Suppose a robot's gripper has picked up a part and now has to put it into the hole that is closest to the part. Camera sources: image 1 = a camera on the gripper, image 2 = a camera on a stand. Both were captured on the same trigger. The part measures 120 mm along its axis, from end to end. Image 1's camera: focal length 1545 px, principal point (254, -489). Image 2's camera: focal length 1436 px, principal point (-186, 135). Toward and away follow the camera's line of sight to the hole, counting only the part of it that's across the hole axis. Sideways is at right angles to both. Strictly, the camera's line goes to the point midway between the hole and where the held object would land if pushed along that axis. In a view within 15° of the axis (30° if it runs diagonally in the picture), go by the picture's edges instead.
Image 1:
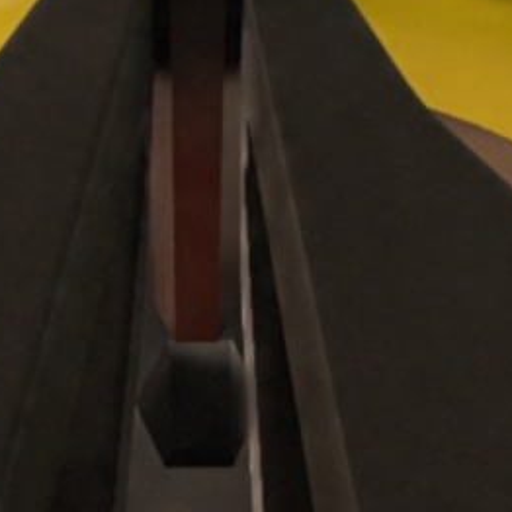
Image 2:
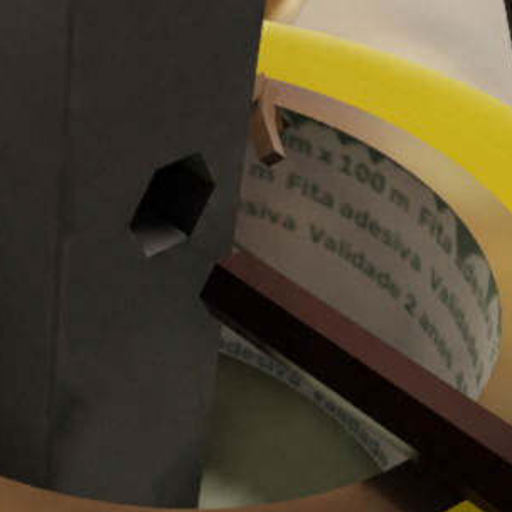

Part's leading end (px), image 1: (196, 305)
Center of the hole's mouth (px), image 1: (199, 401)
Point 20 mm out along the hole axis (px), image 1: (197, 296)
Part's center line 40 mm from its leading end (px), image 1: (198, 60)
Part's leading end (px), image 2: (226, 281)
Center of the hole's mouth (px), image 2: (173, 204)
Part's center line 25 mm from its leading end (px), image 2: (433, 424)
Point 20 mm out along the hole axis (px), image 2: (326, 306)
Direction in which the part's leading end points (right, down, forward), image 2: [-0.52, -0.43, 0.74]
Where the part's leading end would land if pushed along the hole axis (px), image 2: (170, 242)
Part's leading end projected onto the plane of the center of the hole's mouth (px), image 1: (197, 345)

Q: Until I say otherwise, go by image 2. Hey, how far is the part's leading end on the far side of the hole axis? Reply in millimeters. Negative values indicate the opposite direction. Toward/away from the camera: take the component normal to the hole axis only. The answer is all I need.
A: 3.6

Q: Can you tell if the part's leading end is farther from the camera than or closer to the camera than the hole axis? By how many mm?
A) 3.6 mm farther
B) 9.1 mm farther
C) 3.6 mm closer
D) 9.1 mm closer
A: A

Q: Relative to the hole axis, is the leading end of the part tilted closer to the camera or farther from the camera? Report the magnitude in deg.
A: Farther, 1 degree

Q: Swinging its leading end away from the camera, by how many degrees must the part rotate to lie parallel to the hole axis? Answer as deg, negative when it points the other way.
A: -1

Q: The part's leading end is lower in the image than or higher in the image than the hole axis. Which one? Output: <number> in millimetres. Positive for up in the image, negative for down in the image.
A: -3.4

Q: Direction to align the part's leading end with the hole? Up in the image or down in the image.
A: Up
